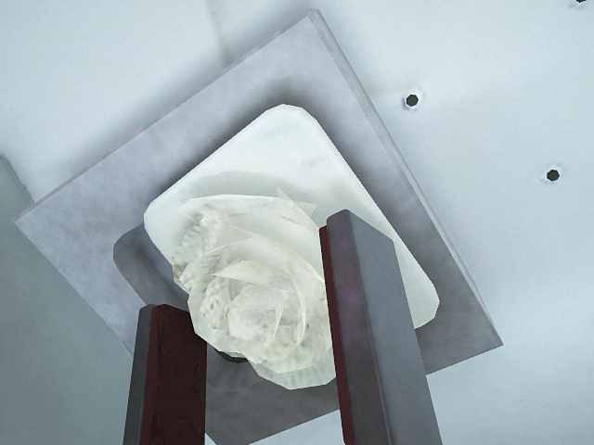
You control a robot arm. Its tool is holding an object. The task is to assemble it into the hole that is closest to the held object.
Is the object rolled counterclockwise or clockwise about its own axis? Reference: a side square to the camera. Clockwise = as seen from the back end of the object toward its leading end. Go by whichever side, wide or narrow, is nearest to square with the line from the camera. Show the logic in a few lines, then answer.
Across its leading end, its midline runs from (201, 160) to (349, 345)
Square to the camera, that would run from (176, 193) to (384, 322)
So it's rolled about 25° clockwise
So: clockwise
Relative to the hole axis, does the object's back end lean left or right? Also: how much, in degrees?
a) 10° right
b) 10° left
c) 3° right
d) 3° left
b
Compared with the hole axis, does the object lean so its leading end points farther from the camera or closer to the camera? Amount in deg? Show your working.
If it were straight, the object would be seen about 30° from end-on
It's seen about 40° from end-on
Its back end leans 40 - 30 = 10° farther from the camera, so its leading end points closer to the camera
So: 10° closer
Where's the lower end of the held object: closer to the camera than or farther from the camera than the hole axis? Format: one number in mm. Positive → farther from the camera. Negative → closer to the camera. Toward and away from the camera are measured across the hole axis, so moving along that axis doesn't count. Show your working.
Leading end at (280, 258), hole at (240, 287)
Gap along the axis ≈ 13.7 mm
Pushed straight in, it lands at (286, 235)
Its miss has a component of 64.0 px closer to the camera
Scale that way ≈ 2.89 px/mm
Offset = 64.0 / 2.89 = 22.1 mm
So: -22.1
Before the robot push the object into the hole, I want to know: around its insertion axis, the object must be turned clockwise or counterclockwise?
Clockwise
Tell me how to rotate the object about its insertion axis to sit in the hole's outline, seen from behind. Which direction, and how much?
Clockwise, 4 degrees
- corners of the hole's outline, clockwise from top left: (93, 250), (266, 141), (388, 324), (221, 398)
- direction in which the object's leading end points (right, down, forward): [0.31, -0.48, 0.82]
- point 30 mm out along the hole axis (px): (215, 352)
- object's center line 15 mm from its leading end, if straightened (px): (271, 289)
